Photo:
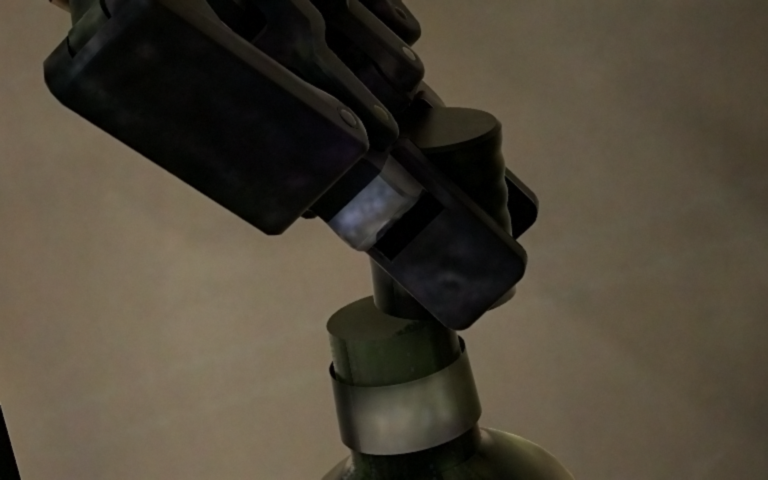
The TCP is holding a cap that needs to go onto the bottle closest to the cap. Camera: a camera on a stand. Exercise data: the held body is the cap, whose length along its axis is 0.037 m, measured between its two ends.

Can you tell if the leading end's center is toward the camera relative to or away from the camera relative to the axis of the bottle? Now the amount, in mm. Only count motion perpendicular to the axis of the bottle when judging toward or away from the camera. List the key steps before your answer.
Leading end at [445, 293], bottle at [388, 314]
Gap along the axis ≈ 4.8 mm
Pushed straight on, it lands at [449, 314]
Its miss has a component of 12.6 px toward the camera
Scale that way ≈ 1.69 px/mm
Offset = 12.6 / 1.69 = 7.5 mm
=> 7.5 mm toward
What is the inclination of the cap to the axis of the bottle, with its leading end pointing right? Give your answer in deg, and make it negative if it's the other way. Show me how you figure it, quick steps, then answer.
Leading end at [445, 293]
30 mm back along its center line: [431, 160]
If it were straight, that would be at [418, 163]
The difference has a component of 13.0 px right
At about 4.76 px/mm, that's 13.0 / 4.76 = 2.7 mm
Its rear end leans asin(2.7 / 30) = 5° that way, so its leading end points left
=> -5
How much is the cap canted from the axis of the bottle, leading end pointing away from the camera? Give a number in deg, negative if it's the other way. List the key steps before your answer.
If it were straight, the cap would be seen about 69° from end-on
It's seen about 69° from end-on
Its rear end leans 69 - 69 = 0°
=> 0
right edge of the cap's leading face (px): [516, 285]
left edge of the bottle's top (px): [325, 327]
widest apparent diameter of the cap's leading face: 144 px
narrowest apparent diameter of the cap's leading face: 50 px
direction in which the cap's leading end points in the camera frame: [0.11, 0.94, 0.33]
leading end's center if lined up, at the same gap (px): [383, 294]
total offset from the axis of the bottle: 15.1 mm
